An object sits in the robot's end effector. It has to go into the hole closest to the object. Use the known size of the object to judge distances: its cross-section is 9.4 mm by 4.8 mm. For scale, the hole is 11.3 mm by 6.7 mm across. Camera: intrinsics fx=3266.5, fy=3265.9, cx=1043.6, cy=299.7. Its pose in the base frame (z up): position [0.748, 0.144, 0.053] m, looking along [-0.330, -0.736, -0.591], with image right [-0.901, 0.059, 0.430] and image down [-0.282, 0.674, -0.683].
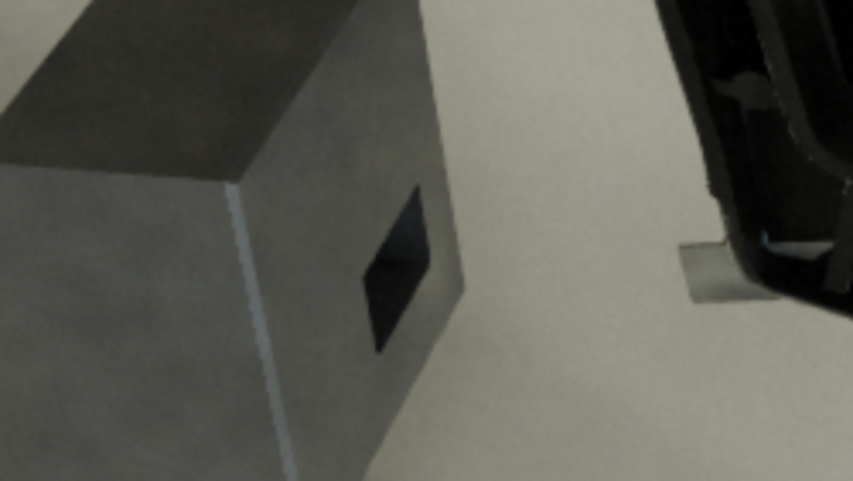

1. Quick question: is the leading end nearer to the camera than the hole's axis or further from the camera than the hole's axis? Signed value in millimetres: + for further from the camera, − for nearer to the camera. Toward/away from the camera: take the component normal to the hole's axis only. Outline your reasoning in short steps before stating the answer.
Leading end at [703, 239], hole at [398, 269]
Gap along the axis ≈ 19.6 mm
Pushed straight in, it lands at [431, 218]
Its miss has a component of 29.5 px further from the camera
Scale that way ≈ 5.03 px/mm
Offset = 29.5 / 5.03 = 5.9 mm
Answer: +5.9
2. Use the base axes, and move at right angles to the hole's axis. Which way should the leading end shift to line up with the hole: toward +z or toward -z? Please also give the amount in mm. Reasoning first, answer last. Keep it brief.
Move toward the bottom of the picture ≈ 3.7 mm, along [-0.21, 0.67, -0.72]
Move further from the camera ≈ -5.9 mm, along [-0.47, -0.71, -0.52]
z: 3.7 × -0.72 + -5.9 × -0.52 = 0.4 mm
Answer: +z, 0.4 mm
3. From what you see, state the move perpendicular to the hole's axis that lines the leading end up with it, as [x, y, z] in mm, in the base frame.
[2.0, 6.6, 0.4]
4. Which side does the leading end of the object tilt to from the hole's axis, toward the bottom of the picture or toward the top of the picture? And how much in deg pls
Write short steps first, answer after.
Leading end at [703, 239]
10 mm back along its center line: [842, 234]
If it were straight, that would be at [845, 251]
The difference has a component of 16.5 px toward the top of the picture
At about 14.68 px/mm, that's 16.5 / 14.68 = 1.1 mm
Its back end leans asin(1.1 / 10) = 6° that way, so its leading end points toward the bottom of the picture
Answer: down, 6 degrees
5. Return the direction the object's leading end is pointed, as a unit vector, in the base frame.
[0.78, -0.22, -0.59]
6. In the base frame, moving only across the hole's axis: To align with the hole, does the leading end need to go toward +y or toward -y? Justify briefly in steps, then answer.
Move toward the bottom of the picture ≈ 3.7 mm, along [-0.21, 0.67, -0.72]
Move further from the camera ≈ -5.9 mm, along [-0.47, -0.71, -0.52]
y: 3.7 × 0.67 + -5.9 × -0.71 = 6.7 mm
Answer: +y
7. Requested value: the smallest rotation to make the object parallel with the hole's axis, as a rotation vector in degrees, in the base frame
[-2, -8, 1]
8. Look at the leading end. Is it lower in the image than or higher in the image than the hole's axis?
higher
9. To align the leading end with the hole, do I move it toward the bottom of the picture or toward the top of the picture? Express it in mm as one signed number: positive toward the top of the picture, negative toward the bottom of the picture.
-3.7
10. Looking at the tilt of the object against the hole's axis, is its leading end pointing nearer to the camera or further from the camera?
further
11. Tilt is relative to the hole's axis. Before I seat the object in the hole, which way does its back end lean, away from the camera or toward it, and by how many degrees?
Toward the camera, by 5 degrees.
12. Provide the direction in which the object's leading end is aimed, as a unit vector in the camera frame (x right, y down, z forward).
[-0.97, 0.03, 0.25]
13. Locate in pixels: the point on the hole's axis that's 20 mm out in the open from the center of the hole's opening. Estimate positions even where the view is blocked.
[683, 293]
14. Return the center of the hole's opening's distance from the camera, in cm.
22.6 cm
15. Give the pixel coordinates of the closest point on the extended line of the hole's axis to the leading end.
[676, 292]
